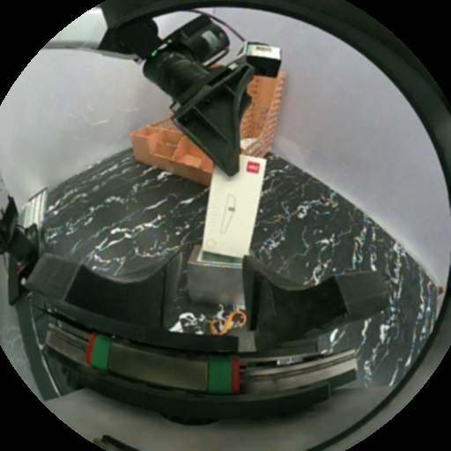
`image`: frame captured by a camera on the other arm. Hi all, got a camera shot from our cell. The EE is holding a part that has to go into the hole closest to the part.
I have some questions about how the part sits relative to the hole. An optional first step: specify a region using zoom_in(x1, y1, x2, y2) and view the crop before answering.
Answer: zoom_in(130, 90, 330, 290)
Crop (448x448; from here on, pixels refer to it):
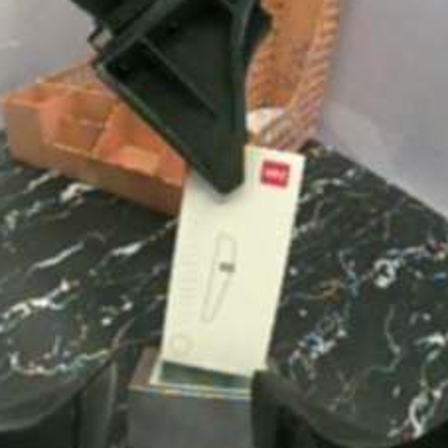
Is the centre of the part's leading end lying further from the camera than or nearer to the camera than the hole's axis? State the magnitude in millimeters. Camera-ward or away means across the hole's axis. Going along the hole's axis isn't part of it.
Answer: Hard to tell from this view: somewhere between 1 mm nearer and 11 mm further. I'd look again from closer, or from another side.
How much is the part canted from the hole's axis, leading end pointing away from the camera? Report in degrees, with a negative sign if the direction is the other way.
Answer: 1
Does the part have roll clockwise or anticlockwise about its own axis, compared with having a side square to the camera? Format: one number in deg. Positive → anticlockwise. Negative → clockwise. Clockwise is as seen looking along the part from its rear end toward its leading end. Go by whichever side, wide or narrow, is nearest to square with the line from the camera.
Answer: -3
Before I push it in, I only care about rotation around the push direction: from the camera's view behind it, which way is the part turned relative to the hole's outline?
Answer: Clockwise
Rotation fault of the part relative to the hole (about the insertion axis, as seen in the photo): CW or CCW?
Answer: CW
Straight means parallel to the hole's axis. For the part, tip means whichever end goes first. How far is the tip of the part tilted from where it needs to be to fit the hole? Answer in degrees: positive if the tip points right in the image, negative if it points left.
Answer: -3°
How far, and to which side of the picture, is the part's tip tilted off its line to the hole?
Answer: 3° to the left
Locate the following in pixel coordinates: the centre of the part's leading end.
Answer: (213, 357)
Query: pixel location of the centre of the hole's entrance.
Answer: (212, 372)
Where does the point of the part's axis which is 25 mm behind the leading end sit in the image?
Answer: (221, 314)
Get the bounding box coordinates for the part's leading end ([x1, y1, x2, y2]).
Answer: [159, 338, 261, 379]
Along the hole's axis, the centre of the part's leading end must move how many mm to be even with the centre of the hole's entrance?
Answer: 6 mm
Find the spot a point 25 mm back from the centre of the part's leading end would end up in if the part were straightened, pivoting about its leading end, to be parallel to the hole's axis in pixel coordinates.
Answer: (218, 314)
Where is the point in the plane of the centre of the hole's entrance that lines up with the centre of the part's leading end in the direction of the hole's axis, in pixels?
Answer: (212, 367)
